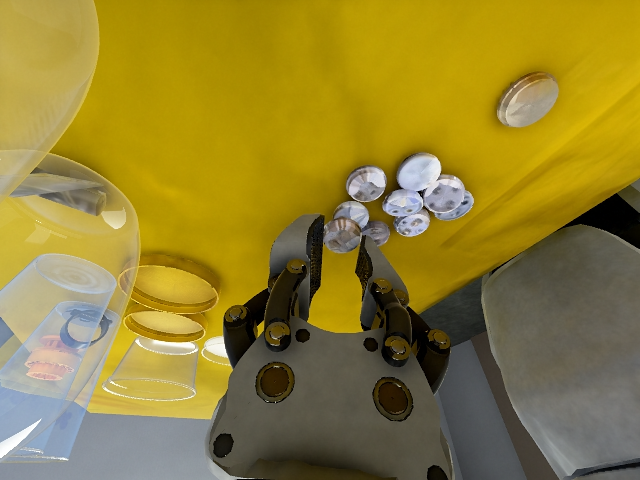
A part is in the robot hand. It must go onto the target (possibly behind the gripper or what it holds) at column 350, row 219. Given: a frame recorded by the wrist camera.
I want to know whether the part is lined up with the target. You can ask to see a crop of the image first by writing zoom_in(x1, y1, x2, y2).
zoom_in(290, 160, 390, 260)
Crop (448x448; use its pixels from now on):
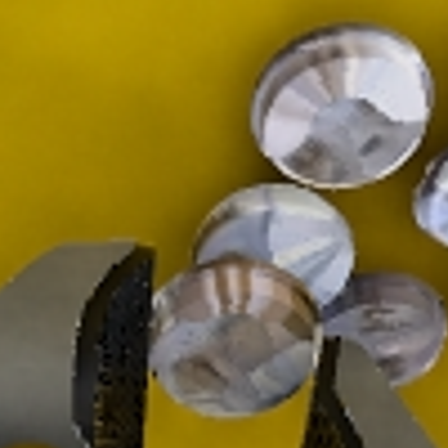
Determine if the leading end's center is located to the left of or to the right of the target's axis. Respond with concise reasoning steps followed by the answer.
Leading end at (231, 329), target at (272, 266)
Gap along the axis ≈ 18.0 mm
Pushed straight on, it lands at (222, 245)
Its miss has a component of 47.5 px left
Scale that way ≈ 6.4 px/mm
Offset = 47.5 / 6.4 = 7.4 mm
=> Left
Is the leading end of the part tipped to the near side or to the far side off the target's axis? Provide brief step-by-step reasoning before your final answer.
If it were straight, the part would be seen about 47° from end-on
It's seen about 38° from end-on
Its tail end leans 47 - 38 = 9° to the near side, so its leading end points to the far side
=> Far side
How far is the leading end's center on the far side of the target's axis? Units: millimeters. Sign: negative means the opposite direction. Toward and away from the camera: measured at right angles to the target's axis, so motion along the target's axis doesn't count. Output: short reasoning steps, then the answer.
Leading end at (231, 329), target at (272, 266)
Gap along the axis ≈ 18.0 mm
Pushed straight on, it lands at (222, 245)
Its miss has a component of 27.7 px to the near side
Scale that way ≈ 4.63 px/mm
Offset = 27.7 / 4.63 = 6.0 mm
=> -6.0
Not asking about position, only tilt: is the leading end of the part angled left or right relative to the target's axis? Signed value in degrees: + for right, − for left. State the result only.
-1
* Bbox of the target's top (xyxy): [191, 205, 355, 322]
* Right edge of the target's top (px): (355, 256)
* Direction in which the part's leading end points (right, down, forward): [-0.01, -0.63, 0.78]
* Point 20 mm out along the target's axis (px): (286, 360)
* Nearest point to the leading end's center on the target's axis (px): (284, 350)
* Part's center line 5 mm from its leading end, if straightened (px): (233, 354)
